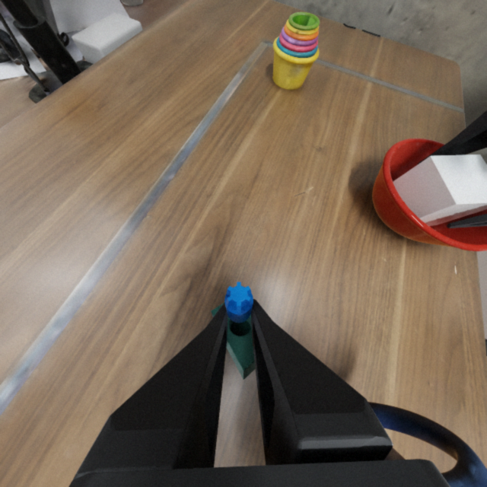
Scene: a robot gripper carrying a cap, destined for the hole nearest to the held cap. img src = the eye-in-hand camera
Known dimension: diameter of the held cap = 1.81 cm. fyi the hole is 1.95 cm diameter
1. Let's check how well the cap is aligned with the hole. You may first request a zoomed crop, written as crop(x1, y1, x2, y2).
crop(200, 270, 300, 370)
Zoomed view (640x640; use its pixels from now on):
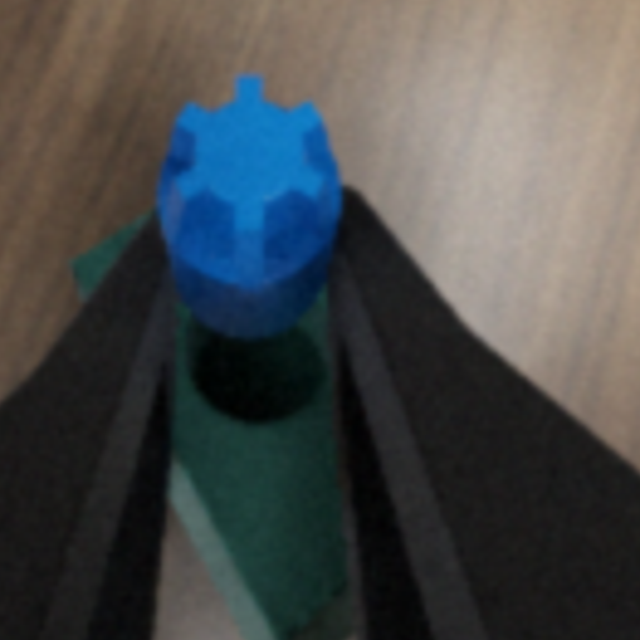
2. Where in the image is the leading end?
[250, 254]
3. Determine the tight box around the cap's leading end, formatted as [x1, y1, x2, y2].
[172, 177, 328, 340]
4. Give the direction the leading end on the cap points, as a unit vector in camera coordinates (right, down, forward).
[-0.02, 0.67, 0.74]
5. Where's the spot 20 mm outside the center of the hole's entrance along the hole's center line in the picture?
[256, 271]
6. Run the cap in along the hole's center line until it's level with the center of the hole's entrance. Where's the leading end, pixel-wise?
[253, 344]
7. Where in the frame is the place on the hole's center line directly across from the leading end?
[255, 250]
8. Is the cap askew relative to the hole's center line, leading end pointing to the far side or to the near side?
Far side
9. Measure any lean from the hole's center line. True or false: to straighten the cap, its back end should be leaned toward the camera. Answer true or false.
false
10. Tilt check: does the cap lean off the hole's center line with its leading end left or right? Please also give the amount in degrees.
1 degree left
